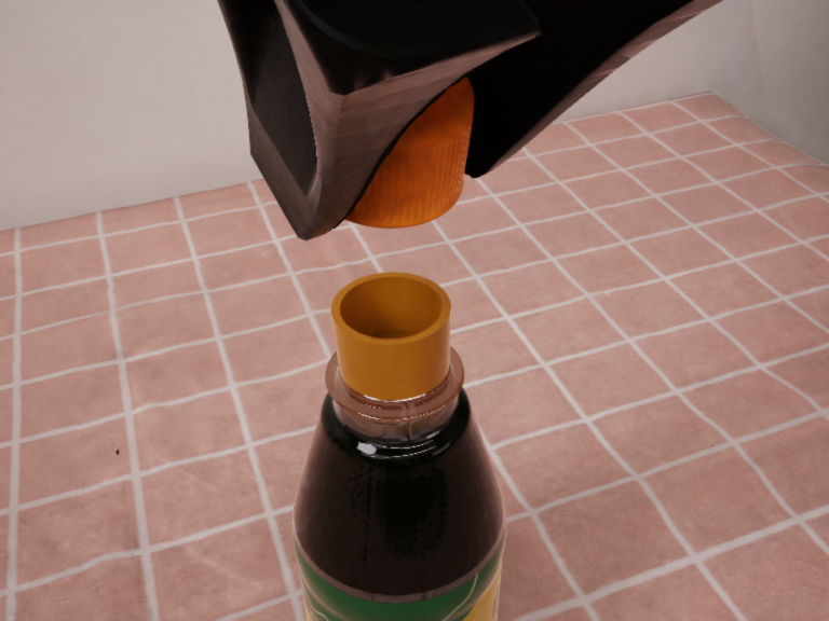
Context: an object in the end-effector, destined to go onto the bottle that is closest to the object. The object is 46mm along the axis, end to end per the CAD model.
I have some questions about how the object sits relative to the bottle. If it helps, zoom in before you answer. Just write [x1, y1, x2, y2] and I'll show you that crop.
[230, 70, 620, 460]
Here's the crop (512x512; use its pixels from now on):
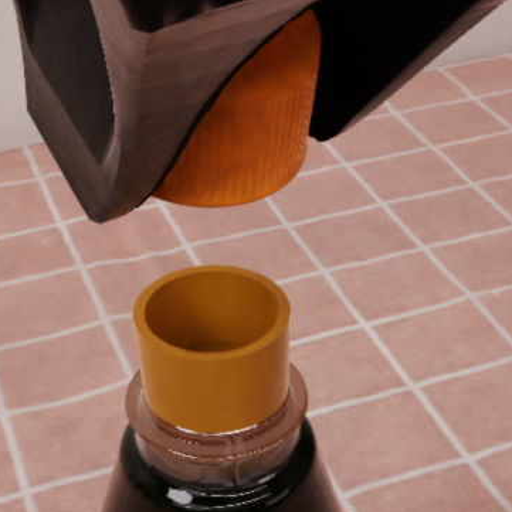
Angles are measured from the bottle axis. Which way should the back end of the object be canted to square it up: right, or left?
It should be canted left.
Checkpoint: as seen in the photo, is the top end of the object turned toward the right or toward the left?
right
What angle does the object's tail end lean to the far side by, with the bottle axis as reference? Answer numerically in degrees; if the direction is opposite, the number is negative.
-11
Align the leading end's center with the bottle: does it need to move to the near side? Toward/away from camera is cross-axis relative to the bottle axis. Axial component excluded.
yes
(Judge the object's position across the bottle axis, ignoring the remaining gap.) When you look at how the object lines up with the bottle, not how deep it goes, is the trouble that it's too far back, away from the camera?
Yes
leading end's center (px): (199, 136)
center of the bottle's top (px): (211, 309)
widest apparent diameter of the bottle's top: 157 px
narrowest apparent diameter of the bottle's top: 95 px
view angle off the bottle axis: 53 deg
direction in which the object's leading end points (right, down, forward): [-0.12, 0.66, 0.74]
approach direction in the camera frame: [0.01, 0.79, 0.61]
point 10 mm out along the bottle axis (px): (209, 258)
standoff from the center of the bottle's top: 30.4 mm
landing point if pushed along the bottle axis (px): (206, 304)
